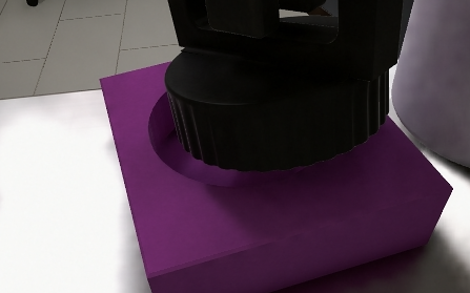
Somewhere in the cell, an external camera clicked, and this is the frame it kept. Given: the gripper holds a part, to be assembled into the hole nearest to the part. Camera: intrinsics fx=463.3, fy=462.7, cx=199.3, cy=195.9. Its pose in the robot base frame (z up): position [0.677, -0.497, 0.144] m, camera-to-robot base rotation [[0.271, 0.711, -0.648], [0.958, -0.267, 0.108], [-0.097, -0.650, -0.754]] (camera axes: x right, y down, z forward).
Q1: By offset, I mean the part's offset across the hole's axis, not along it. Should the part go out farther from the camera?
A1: Yes
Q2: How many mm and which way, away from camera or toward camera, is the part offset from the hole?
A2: 12.7 mm toward the camera.
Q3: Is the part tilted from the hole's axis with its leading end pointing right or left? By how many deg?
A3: right, 7 degrees
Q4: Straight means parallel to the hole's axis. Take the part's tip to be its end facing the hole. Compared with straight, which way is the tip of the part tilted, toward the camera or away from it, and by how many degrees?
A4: Toward the camera, 12°
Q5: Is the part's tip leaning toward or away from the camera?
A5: It's leaning toward the camera.
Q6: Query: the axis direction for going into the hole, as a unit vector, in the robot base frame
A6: [0.00, 0.00, -1.00]
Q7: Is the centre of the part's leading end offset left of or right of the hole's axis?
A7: right
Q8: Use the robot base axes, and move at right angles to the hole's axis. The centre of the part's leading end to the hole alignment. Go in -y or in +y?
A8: -y
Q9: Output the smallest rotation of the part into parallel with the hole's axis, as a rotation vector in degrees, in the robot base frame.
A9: [-3, 13, 0]
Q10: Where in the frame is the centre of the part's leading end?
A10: (278, 114)
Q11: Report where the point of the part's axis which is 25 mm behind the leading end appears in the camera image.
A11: (269, 41)
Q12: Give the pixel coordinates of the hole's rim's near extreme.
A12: (237, 187)
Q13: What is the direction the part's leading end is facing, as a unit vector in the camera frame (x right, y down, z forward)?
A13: [0.20, 0.78, 0.59]
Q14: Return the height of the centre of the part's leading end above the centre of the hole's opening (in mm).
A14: 11.6 mm
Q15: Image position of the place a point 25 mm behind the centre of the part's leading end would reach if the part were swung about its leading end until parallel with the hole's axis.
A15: (280, 47)
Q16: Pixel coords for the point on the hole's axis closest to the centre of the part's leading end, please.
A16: (239, 92)
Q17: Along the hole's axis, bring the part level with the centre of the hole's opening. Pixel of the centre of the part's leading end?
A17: (277, 139)
